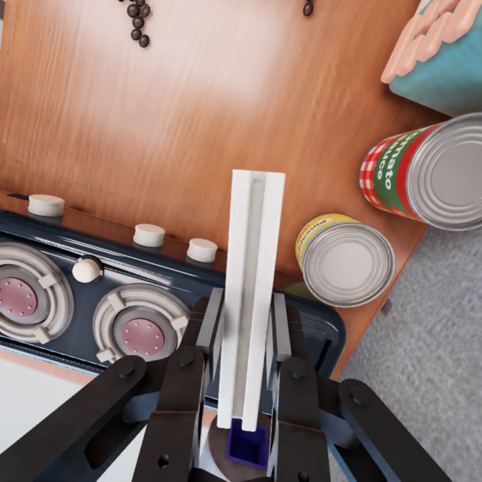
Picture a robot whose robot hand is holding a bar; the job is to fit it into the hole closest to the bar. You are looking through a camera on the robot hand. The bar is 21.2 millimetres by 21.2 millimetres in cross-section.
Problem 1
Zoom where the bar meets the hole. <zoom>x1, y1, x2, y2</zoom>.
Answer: <zoom>100, 242, 340, 482</zoom>
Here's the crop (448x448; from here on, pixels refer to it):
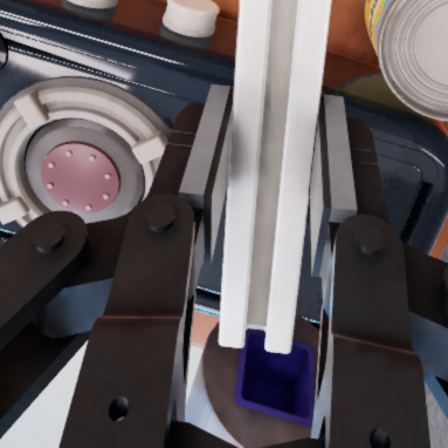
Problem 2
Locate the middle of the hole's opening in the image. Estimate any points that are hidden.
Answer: (277, 372)
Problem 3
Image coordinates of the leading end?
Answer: (257, 316)
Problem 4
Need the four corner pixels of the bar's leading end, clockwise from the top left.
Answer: (227, 283), (291, 290), (291, 354), (217, 345)
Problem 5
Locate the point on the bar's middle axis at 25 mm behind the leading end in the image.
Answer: (262, 249)
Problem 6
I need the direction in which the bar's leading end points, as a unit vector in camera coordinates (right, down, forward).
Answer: [-0.07, 0.96, 0.27]
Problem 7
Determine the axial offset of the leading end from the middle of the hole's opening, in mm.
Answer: 28.0
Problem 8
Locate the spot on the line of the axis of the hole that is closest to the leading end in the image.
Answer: (301, 310)
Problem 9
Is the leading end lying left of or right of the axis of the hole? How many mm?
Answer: 11.9 mm left
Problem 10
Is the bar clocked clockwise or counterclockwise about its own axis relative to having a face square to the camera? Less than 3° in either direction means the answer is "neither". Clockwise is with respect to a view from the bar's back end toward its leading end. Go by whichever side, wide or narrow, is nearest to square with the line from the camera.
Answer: neither
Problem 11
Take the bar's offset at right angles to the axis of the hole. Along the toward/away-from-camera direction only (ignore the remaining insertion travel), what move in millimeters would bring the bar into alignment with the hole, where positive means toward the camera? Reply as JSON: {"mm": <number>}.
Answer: {"mm": -10.1}
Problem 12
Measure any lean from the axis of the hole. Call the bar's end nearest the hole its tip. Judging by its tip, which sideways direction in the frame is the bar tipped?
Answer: Right
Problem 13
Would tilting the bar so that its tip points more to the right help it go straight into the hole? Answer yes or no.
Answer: no
